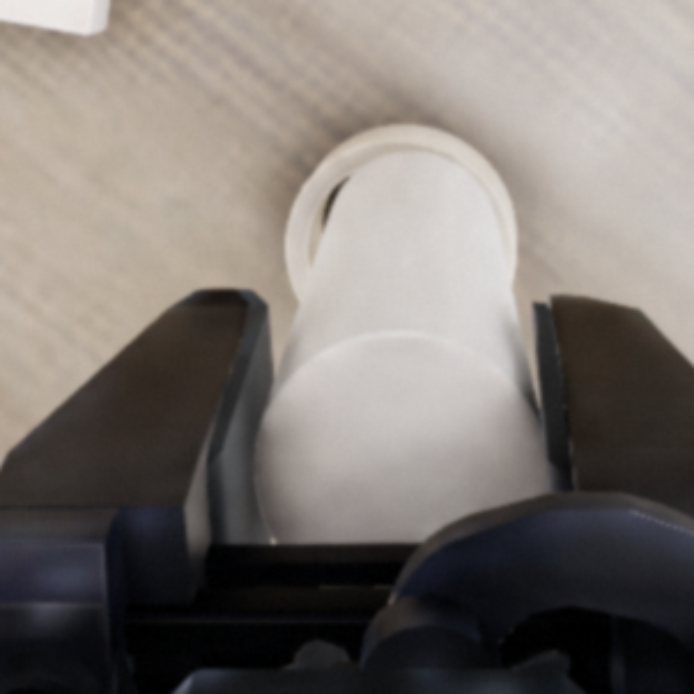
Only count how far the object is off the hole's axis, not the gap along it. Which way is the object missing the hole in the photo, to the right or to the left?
It's missing it to the right.
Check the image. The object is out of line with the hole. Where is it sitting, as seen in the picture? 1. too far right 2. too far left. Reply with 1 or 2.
1
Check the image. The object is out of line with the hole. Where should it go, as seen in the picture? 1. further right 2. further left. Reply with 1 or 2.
2
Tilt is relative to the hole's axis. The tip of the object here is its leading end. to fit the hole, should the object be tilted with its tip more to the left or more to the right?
right
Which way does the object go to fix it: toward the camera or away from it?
Away from the camera, 5.2 mm.
